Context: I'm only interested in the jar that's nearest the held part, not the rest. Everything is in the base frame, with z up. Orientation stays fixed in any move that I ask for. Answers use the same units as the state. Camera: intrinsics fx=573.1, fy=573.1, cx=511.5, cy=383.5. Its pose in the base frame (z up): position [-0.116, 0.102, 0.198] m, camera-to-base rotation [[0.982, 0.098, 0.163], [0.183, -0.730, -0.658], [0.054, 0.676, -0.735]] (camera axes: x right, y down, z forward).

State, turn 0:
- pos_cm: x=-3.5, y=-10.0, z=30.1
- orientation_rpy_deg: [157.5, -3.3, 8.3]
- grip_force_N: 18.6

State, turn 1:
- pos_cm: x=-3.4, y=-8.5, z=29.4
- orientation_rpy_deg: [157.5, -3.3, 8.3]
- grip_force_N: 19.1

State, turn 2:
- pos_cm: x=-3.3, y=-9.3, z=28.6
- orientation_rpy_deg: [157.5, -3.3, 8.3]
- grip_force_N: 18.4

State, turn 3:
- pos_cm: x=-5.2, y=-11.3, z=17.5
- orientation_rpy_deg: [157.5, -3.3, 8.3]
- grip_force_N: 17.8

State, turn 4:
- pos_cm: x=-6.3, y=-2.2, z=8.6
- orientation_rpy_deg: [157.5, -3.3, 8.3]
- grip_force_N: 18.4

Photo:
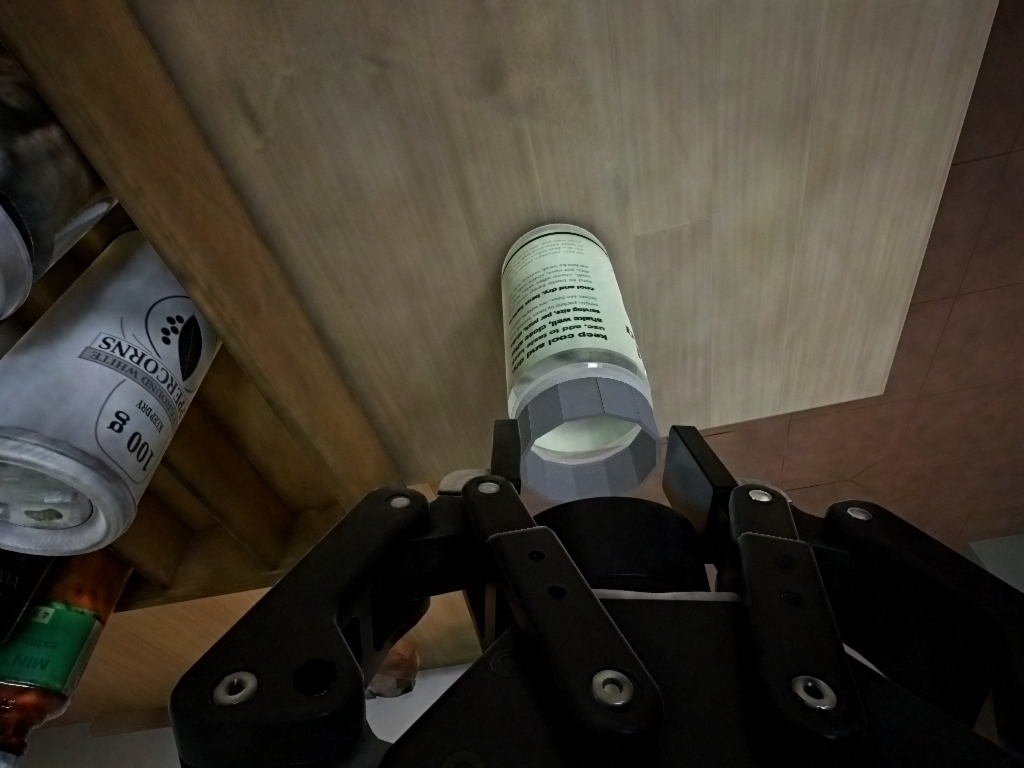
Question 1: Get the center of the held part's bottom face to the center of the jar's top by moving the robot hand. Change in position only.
x=0.2, y=0.0, z=-2.9
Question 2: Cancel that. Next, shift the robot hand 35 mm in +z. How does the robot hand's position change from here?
x=0.0, y=0.0, z=3.5
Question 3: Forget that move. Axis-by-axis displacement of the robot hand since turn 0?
x=-2.8, y=7.8, z=-21.5
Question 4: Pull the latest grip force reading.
18.4 N
